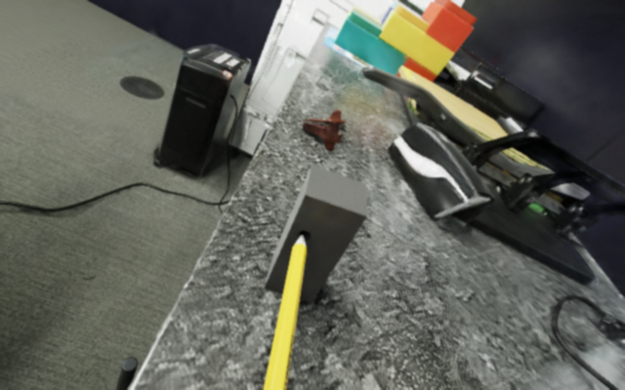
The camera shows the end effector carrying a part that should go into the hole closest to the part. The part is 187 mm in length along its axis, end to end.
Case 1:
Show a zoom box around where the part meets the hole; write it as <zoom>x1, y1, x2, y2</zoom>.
<zoom>240, 200, 340, 300</zoom>
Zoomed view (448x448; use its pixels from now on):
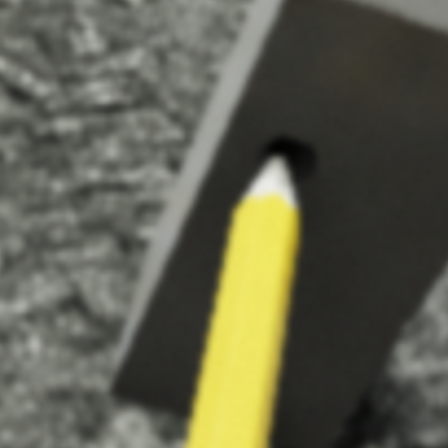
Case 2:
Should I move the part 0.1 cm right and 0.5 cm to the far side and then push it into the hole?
No. Tilt the part's tail end 5° to the far side, pivoting on its leading end. Then make that move, and slide it straight in.
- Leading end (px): (278, 160)
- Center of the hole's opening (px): (287, 160)
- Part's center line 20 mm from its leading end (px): (257, 273)
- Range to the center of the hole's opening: 18.0 cm
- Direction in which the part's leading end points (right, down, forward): [0.08, -0.52, 0.85]
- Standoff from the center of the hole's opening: 0.5 cm
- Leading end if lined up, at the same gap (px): (282, 187)
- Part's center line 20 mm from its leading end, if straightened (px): (253, 285)
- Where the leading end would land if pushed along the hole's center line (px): (283, 133)
